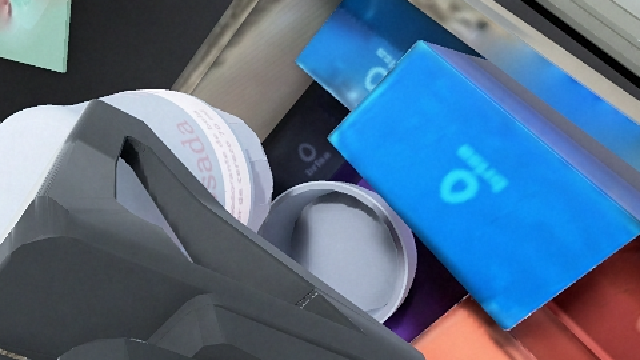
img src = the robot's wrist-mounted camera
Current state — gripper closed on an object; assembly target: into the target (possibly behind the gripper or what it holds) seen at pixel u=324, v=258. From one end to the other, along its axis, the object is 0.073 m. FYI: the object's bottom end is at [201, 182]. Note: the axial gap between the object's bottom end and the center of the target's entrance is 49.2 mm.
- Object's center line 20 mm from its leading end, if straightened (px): [163, 186]
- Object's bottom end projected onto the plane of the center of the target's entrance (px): [274, 173]
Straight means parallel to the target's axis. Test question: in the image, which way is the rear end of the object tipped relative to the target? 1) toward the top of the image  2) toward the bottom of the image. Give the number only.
2
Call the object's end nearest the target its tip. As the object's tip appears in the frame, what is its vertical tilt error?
Tip tilted up
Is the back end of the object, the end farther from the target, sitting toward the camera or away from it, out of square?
Toward the camera
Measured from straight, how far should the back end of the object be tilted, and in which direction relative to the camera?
1.8°, away from the camera
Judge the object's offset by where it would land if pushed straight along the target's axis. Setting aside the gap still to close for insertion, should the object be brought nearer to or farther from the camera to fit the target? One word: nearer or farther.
nearer
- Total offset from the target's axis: 34.0 mm
